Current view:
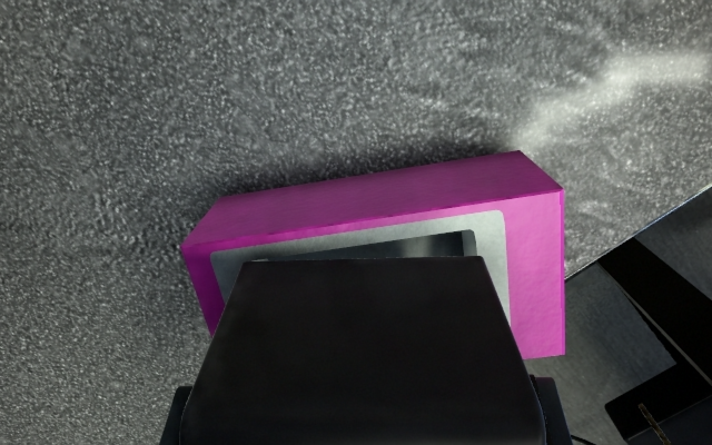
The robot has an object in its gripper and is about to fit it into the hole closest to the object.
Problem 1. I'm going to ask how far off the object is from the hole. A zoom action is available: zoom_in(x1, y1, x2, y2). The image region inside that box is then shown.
zoom_in(140, 5, 580, 445)
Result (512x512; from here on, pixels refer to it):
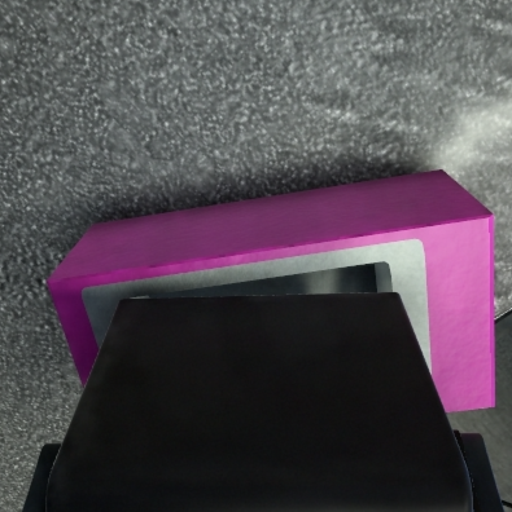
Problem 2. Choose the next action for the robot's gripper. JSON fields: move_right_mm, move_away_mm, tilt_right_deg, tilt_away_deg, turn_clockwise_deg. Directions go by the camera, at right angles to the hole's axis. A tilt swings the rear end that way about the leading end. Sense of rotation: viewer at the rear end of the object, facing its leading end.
{"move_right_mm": 0.3, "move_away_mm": -0.8, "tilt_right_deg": 0, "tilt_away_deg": -6, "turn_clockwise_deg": -7}
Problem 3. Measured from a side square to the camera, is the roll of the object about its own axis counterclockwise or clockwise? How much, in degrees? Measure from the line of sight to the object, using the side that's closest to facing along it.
counterclockwise, 2 degrees
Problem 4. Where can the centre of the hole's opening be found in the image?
(262, 346)
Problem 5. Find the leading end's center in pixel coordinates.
(261, 356)
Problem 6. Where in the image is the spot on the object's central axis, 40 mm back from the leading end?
(260, 482)
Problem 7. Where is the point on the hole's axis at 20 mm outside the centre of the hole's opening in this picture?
(262, 391)
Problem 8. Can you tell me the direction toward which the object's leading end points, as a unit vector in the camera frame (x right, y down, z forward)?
[0.02, -0.48, 0.88]
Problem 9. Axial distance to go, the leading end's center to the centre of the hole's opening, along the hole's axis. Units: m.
0.0036 m
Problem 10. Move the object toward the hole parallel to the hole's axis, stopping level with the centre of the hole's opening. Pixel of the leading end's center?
(261, 349)
